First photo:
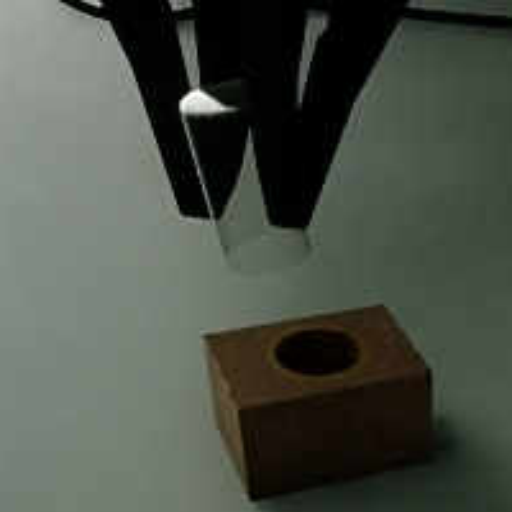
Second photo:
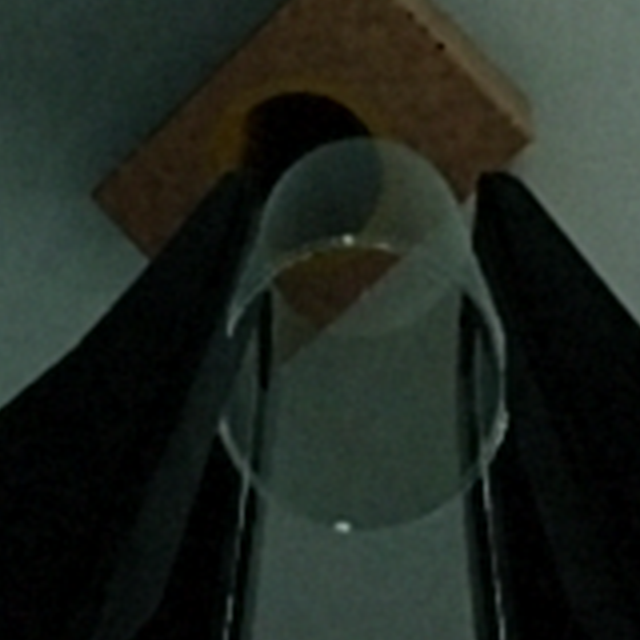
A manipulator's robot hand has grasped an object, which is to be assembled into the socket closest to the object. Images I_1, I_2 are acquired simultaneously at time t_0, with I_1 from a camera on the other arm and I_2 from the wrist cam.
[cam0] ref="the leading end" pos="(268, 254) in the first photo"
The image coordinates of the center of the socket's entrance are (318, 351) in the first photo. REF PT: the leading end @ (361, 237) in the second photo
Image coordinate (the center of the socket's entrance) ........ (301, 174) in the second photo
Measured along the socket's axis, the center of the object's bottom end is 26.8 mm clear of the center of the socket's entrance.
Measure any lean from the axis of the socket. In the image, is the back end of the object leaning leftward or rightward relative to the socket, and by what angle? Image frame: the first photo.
Leftward, 9°
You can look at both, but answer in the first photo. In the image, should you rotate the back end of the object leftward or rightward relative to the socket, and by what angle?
Rightward, 9°
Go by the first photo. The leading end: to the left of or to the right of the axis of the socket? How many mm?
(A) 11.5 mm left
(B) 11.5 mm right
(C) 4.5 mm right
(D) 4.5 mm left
A
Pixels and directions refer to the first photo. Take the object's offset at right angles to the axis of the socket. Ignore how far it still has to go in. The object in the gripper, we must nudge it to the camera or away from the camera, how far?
To the camera, 6.4 mm.
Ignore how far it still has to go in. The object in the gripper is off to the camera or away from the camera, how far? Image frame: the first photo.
Away from the camera, 6.4 mm.
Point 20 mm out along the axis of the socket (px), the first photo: (313, 287)
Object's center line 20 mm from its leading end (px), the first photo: (248, 180)
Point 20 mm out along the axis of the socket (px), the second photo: (267, 215)
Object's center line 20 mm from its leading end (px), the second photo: (361, 294)
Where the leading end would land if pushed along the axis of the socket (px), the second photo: (389, 176)
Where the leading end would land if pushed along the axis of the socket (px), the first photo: (276, 341)
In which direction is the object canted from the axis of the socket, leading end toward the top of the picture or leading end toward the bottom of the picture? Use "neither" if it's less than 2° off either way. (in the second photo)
Down
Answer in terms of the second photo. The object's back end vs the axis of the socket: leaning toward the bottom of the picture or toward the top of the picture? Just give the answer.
Up
